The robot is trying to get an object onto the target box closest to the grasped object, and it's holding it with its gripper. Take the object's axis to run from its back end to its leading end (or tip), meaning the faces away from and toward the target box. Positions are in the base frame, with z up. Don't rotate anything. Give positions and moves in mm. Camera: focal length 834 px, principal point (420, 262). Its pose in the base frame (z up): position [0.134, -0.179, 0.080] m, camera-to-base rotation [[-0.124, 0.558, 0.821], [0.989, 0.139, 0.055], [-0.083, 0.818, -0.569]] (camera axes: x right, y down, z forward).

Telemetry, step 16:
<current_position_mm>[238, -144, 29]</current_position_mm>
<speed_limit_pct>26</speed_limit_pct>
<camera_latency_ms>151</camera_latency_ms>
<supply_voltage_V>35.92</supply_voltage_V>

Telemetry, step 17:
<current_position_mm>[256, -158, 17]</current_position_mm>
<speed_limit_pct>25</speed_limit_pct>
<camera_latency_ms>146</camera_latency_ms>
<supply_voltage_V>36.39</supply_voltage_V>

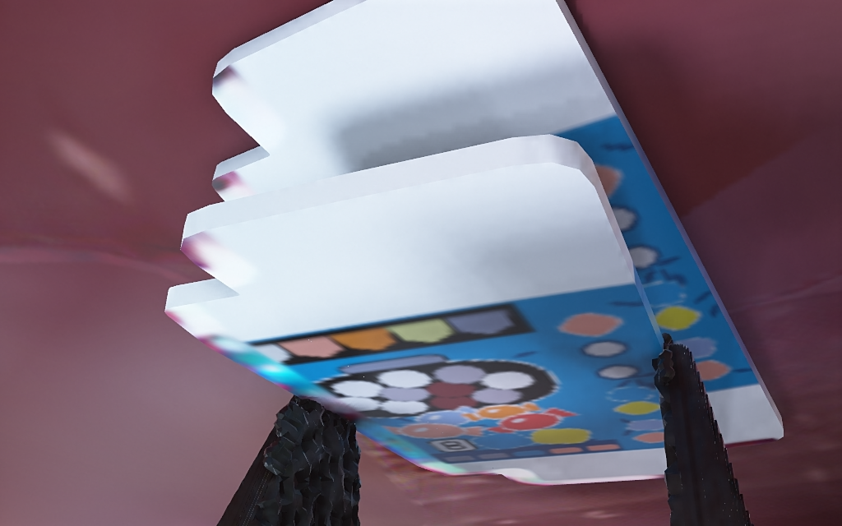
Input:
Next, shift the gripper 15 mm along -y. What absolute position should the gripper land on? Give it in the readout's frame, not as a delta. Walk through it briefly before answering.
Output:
Now at [256, -158, 17]
Move by [0, -15, 0]
x: 256 + 0 = 256
y: -158 - 15 = -173
z: 17 + 0 = 17
Final answer: [256, -173, 17]
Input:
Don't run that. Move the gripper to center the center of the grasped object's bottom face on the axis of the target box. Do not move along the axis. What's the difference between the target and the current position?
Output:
[-4, 5, 0]
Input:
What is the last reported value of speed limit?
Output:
25%
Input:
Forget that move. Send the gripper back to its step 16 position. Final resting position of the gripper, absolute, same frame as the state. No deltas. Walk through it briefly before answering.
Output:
Now at [256, -158, 17]
Move by [-18, 14, 12]
x: 256 - 18 = 238
y: -158 + 14 = -144
z: 17 + 12 = 29
Final answer: [238, -144, 29]
